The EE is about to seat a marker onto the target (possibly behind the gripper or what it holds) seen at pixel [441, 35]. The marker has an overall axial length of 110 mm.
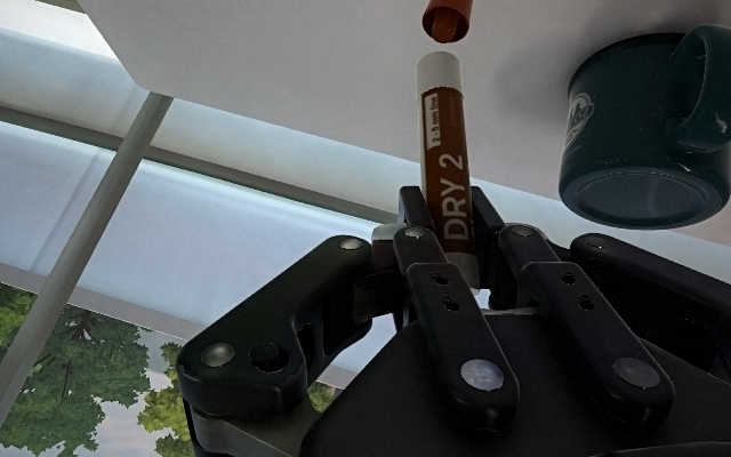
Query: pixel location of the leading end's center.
(437,66)
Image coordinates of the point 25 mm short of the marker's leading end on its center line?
(441,120)
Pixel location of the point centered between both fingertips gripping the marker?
(437,210)
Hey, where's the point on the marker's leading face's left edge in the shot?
(415,65)
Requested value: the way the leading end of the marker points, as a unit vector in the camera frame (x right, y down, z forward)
[0.00, -0.93, 0.38]
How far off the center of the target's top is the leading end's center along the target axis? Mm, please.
10 mm
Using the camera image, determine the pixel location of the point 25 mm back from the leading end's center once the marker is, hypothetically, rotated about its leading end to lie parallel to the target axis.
(422,119)
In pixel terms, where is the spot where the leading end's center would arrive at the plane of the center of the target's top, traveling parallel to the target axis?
(443,46)
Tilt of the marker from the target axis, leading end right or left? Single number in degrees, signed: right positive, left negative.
-16
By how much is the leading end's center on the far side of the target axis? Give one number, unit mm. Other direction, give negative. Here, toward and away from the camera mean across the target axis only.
+5
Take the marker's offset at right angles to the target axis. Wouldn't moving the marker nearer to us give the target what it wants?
Yes
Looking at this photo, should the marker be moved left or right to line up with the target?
It should be moved left.
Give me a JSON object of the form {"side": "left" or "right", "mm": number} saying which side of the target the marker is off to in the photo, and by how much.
{"side": "right", "mm": 2}
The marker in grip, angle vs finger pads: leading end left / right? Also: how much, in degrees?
2 deg right
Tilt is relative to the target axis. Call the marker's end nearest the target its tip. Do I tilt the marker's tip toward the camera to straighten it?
Yes.
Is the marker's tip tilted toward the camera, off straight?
No.
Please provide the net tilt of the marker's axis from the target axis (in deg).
16
